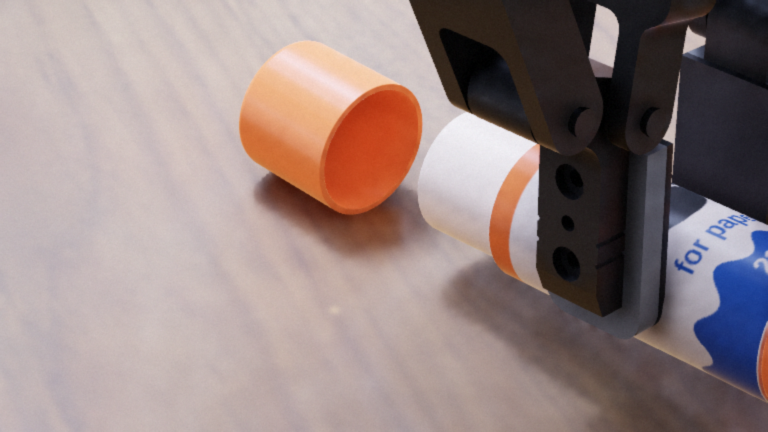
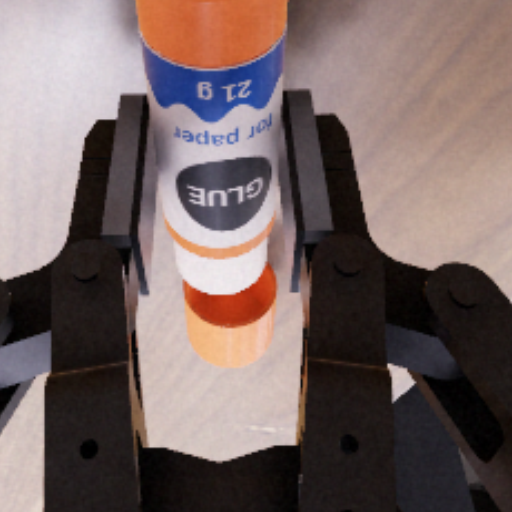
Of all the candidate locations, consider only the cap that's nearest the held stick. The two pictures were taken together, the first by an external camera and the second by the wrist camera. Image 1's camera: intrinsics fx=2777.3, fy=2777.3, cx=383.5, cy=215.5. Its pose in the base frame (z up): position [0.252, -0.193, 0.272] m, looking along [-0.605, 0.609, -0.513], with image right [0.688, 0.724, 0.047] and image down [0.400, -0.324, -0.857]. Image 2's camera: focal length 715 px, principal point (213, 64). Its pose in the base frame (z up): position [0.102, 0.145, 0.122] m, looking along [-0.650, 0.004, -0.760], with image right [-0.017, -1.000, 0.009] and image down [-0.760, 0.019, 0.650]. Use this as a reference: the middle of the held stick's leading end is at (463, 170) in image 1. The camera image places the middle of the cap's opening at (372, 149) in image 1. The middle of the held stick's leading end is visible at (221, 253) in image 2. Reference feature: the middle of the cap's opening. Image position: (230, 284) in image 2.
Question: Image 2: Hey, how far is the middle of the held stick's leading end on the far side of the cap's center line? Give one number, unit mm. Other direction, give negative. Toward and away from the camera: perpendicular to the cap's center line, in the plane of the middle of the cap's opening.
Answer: -4.6

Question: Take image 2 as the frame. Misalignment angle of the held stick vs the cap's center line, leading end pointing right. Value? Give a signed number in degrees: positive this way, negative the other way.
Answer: 0.6

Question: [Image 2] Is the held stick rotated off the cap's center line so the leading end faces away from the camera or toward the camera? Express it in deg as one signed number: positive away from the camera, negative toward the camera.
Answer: 3.4

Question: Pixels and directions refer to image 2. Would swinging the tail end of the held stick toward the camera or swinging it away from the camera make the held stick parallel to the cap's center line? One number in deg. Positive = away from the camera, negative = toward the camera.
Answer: 3.4
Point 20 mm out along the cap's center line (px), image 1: (443, 190)
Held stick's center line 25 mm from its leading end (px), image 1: (559, 215)
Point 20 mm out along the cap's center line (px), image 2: (229, 244)
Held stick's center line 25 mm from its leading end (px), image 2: (219, 198)
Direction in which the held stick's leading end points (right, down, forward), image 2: [0.03, 0.72, 0.69]
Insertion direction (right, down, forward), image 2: [0.02, 0.76, 0.65]
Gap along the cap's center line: 22.4 mm
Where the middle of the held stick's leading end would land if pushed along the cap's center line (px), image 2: (221, 298)
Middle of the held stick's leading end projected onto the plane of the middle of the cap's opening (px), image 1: (382, 125)
